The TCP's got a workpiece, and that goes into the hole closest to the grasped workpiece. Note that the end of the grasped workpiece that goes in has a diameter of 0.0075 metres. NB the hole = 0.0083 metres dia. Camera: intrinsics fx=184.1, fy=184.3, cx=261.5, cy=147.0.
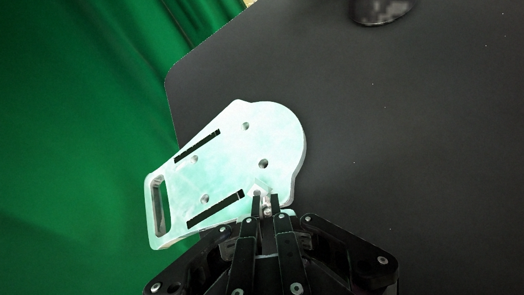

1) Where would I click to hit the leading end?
[266, 199]

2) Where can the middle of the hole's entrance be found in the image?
[257, 193]

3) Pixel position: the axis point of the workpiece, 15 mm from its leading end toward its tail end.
[266, 206]

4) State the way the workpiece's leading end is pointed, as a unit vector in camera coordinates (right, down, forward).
[-0.03, -0.21, 0.98]

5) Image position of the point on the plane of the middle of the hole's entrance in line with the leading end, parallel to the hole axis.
[266, 199]

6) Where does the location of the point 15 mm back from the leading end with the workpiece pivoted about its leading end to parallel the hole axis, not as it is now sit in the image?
[266, 206]

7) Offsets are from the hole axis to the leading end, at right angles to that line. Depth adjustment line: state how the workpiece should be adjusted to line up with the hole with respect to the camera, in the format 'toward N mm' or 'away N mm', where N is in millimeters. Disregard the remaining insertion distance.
toward 7.3 mm

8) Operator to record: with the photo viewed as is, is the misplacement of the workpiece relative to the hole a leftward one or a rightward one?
Rightward

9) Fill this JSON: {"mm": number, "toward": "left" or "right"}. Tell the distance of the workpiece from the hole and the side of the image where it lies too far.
{"mm": 9.1, "toward": "right"}
